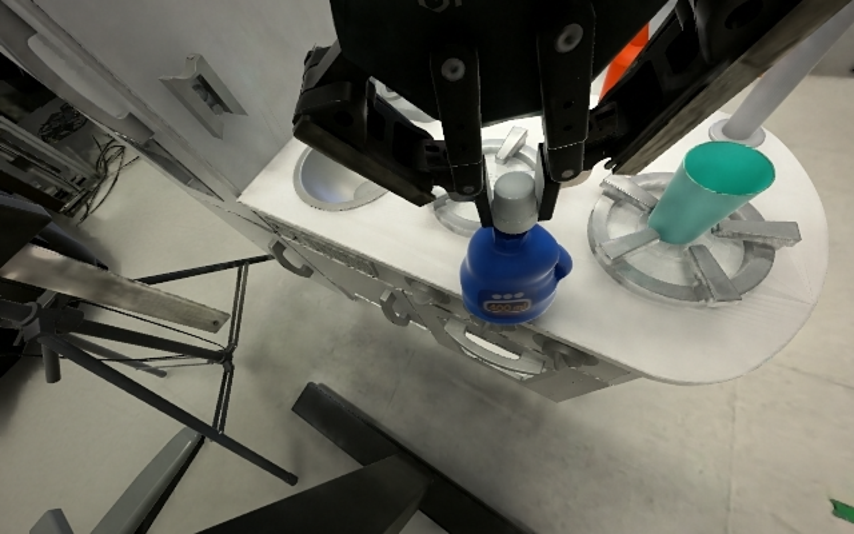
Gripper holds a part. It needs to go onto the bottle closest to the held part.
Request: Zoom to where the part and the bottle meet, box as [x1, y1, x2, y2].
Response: [450, 130, 590, 270]
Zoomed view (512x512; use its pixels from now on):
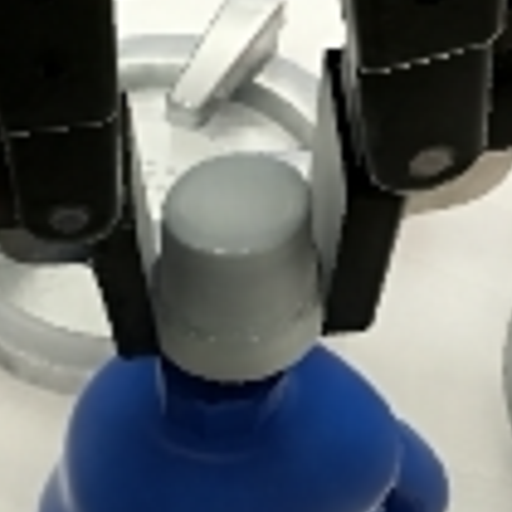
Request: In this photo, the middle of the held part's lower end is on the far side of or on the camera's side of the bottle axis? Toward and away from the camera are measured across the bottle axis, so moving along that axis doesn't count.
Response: Far side
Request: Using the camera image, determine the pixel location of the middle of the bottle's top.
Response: (220, 359)
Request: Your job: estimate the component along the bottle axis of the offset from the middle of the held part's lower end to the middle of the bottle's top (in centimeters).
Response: 0.65 cm
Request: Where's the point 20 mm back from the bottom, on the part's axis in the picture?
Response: (237, 219)
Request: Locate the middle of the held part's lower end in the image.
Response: (236, 316)
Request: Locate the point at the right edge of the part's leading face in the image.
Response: (325, 317)
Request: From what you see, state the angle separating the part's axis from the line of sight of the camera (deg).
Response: 40°
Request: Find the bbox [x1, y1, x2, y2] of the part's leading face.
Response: [151, 253, 324, 383]
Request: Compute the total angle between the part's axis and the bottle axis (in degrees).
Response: 5°
